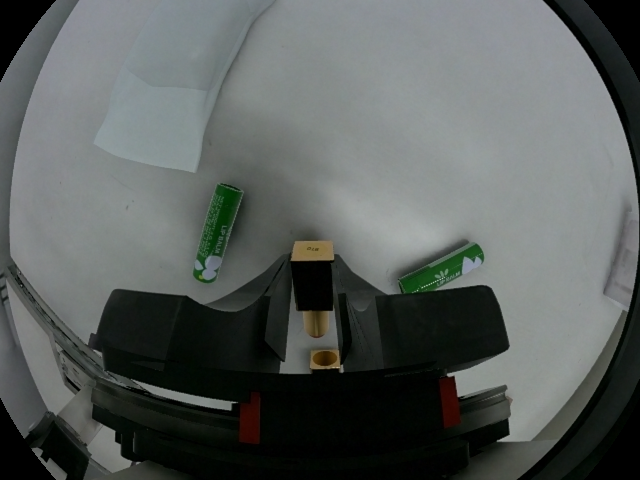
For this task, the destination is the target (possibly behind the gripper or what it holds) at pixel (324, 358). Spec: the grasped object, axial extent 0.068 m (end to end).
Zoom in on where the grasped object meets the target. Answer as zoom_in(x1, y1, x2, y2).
zoom_in(280, 250, 440, 410)
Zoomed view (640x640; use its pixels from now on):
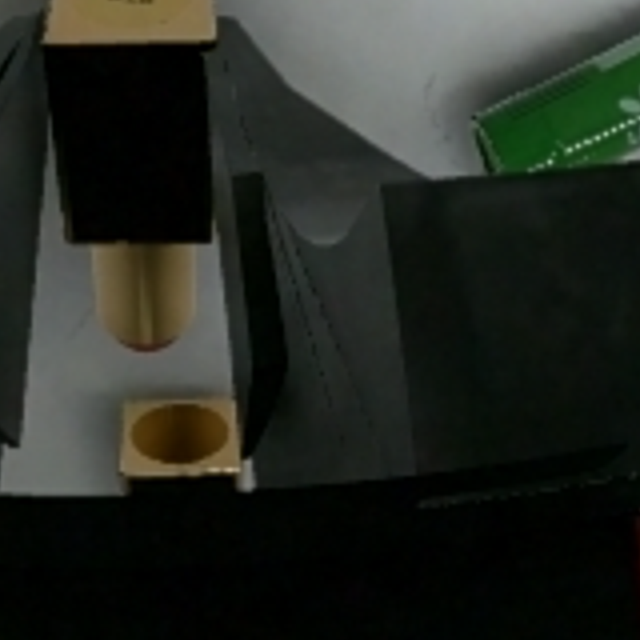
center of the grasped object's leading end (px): (147, 328)
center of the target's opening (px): (179, 432)
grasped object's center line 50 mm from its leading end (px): (136, 104)
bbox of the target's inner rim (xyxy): [130, 403, 229, 464]
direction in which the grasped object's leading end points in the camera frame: [0.03, 0.89, 0.45]
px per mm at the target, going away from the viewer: 3.1
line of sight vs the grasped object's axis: 42°
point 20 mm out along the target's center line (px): (175, 351)
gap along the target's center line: 27.3 mm
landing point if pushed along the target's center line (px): (154, 442)
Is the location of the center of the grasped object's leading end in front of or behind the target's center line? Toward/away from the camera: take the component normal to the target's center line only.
in front
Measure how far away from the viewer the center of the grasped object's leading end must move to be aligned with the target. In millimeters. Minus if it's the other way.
2.7
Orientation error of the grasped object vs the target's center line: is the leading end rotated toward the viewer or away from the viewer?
away
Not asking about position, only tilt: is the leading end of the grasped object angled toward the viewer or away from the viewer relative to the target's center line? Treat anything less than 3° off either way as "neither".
away
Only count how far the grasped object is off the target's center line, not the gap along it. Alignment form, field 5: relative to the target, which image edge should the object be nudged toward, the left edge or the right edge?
Right edge
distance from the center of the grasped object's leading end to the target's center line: 5.6 mm
